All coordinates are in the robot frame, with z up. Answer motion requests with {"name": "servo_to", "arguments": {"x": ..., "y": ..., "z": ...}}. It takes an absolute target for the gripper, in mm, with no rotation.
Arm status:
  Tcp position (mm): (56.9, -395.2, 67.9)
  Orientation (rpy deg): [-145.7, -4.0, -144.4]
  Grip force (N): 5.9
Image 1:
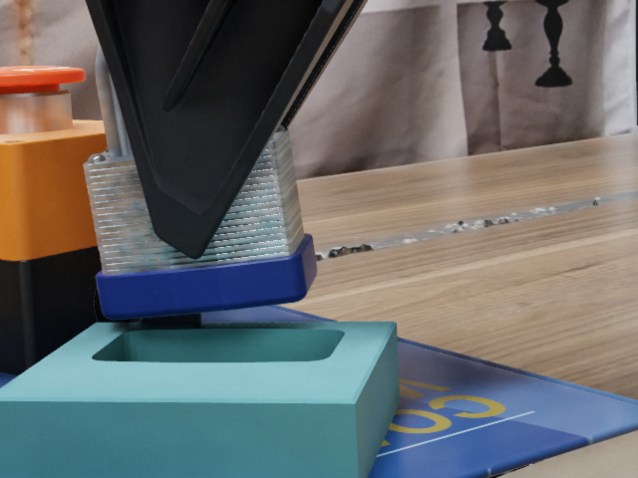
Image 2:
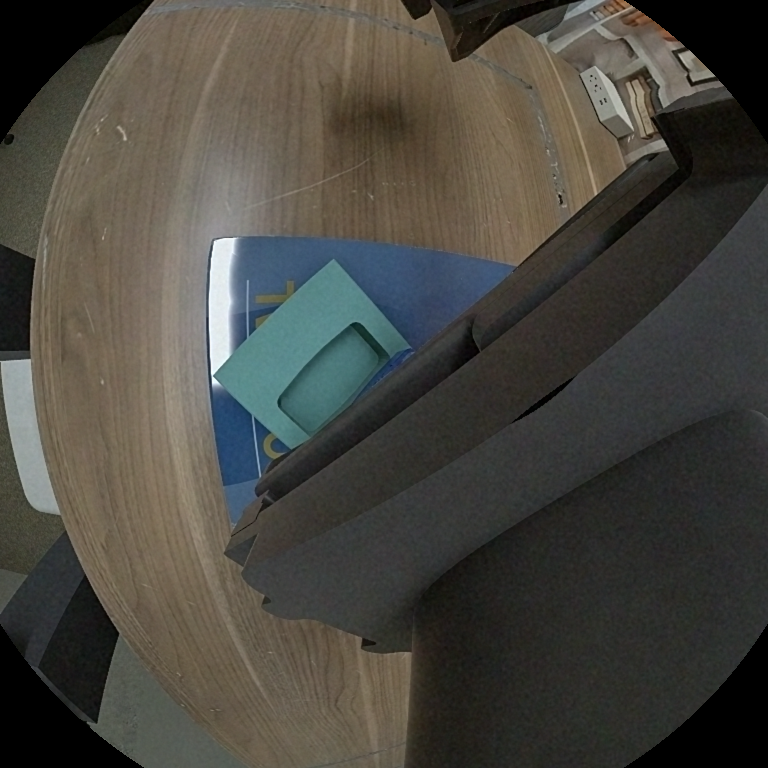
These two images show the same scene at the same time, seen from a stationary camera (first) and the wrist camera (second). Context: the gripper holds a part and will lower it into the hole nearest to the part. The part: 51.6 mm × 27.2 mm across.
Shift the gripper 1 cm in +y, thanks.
{"name": "servo_to", "arguments": {"x": 56.9, "y": -385.2, "z": 67.9}}

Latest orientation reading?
[-145.7, -4.0, -144.4]
